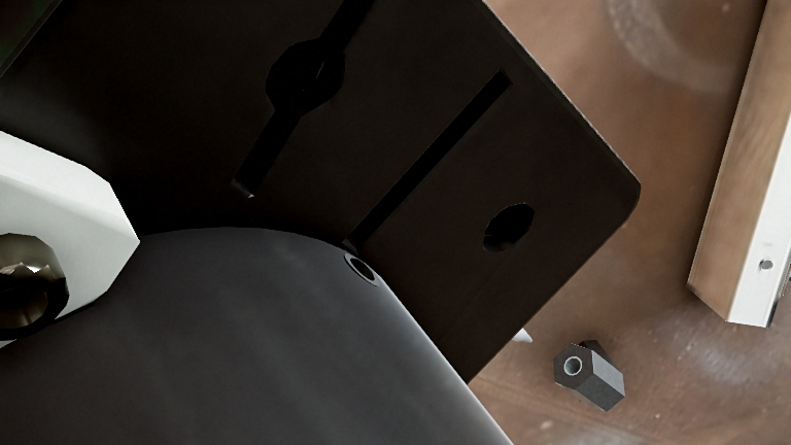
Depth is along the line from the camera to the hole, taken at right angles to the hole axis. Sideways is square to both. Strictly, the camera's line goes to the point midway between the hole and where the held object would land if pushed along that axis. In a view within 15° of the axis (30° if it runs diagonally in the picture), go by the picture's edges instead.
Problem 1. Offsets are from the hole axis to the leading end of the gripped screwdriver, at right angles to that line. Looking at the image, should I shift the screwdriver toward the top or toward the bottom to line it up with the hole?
Shift it toward the top of the image.
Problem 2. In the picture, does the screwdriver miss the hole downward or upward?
It misses downward in the picture.
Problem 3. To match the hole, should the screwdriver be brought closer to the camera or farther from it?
Farther
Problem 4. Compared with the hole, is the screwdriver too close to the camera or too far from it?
Too close
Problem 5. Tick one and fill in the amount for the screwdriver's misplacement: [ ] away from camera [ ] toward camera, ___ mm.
Toward camera, 2.0 mm
